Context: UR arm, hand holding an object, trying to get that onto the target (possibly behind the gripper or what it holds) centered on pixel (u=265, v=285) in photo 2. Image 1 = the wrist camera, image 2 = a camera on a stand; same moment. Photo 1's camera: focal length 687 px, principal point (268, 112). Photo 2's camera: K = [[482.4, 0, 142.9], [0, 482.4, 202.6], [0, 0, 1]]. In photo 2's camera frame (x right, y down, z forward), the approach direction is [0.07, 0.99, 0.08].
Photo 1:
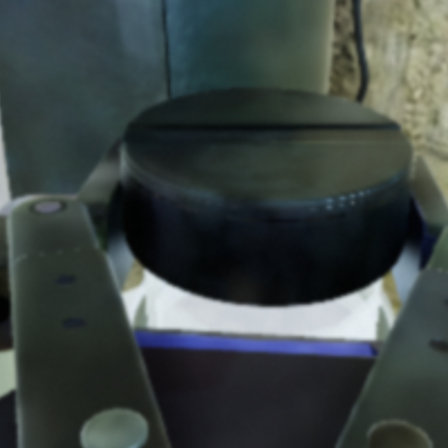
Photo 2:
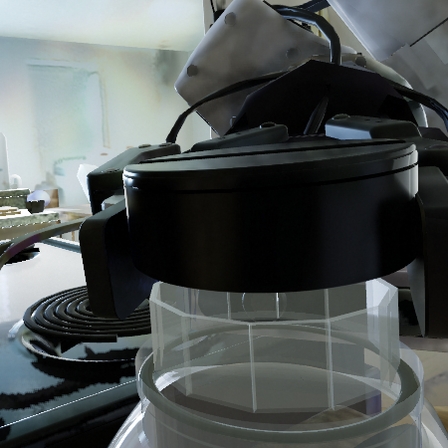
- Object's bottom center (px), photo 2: (265, 247)
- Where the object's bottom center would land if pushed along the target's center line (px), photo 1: (263, 256)
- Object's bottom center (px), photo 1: (264, 222)
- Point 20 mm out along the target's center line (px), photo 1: (269, 172)
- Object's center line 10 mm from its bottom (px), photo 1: (266, 177)
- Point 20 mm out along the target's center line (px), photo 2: (260, 190)
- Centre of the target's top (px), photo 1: (265, 256)

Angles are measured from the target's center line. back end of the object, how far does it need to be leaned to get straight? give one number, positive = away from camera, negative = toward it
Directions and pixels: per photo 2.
+5°
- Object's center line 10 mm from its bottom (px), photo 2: (262, 199)
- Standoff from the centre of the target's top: 8.2 mm
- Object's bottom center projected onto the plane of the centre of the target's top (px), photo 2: (267, 286)
